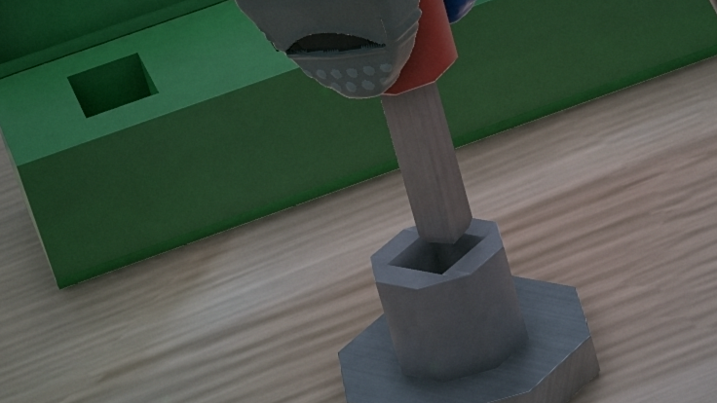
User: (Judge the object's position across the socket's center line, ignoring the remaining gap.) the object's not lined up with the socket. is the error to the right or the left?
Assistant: to the right
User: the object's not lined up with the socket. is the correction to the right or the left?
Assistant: to the left
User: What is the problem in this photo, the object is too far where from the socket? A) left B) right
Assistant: B
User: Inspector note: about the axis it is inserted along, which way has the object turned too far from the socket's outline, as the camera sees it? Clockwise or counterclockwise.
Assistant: counterclockwise
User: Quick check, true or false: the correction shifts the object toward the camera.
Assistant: True
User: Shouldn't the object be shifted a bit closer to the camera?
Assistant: Yes
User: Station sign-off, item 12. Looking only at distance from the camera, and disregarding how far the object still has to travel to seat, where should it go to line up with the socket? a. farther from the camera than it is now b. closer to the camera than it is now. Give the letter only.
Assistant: b
